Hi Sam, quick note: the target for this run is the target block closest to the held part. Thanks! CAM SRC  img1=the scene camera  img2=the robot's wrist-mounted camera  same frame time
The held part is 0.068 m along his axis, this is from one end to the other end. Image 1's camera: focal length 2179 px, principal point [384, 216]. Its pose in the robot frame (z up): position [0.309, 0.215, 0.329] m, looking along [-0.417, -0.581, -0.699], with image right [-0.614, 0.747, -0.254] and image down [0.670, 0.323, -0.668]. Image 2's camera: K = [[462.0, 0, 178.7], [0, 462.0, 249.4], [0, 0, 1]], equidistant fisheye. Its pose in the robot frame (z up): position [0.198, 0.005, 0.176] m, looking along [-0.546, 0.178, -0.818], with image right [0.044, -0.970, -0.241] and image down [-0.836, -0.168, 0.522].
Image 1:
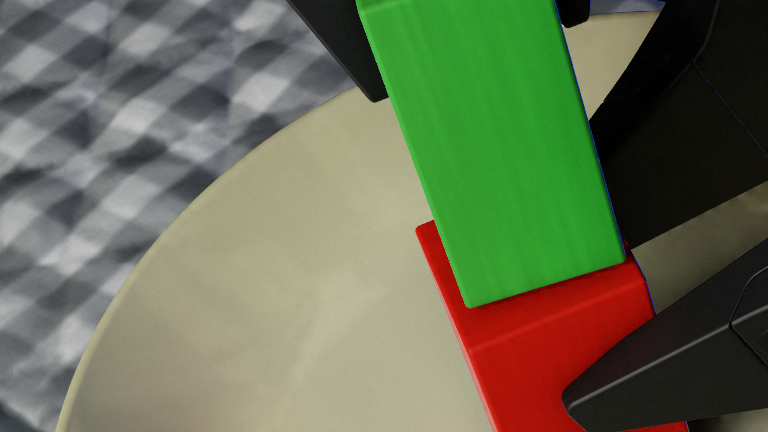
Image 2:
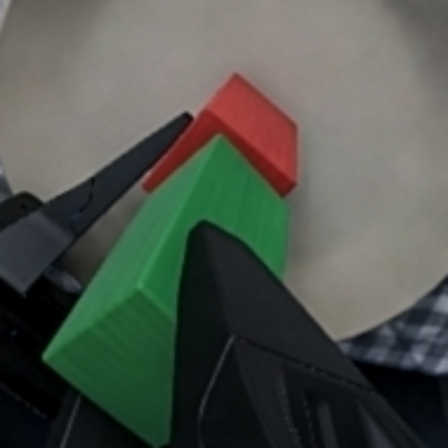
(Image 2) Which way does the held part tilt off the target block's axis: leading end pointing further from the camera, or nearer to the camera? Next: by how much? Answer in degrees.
0°

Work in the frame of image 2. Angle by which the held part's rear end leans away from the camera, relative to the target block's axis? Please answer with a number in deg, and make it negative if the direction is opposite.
0

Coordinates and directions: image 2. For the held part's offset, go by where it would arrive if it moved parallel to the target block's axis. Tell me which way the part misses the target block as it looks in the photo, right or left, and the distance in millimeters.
Right, 2 millimeters

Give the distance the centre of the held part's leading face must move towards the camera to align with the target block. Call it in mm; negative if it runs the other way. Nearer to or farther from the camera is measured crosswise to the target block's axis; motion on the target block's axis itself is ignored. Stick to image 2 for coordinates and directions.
3

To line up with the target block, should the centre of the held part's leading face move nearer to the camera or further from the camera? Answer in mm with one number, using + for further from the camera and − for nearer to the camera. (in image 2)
-3

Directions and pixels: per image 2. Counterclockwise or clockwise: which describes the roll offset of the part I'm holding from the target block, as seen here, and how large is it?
Clockwise, 7°.

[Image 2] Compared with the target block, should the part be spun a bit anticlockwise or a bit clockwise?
anticlockwise

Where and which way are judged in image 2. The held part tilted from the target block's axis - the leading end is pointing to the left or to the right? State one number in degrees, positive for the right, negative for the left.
0

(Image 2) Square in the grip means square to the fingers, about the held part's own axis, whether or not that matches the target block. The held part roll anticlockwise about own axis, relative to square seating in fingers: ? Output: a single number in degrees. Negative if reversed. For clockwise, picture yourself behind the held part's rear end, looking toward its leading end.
-6
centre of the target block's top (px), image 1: [526, 250]
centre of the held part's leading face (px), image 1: [530, 229]
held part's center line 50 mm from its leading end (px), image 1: [461, 13]
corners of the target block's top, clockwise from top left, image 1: [411, 224], [582, 155], [648, 278], [466, 351]
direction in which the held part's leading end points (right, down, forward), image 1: [0.26, 0.67, 0.70]
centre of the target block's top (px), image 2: [215, 185]
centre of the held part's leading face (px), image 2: [219, 199]
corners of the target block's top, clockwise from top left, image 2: [206, 105], [298, 184], [223, 255], [138, 187]
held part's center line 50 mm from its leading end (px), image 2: [175, 314]
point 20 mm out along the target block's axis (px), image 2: [201, 219]
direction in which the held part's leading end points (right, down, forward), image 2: [0.24, -0.52, 0.82]
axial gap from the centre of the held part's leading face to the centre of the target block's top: 1 mm
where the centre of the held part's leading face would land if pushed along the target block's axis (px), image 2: [220, 197]
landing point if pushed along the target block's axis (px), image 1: [531, 233]
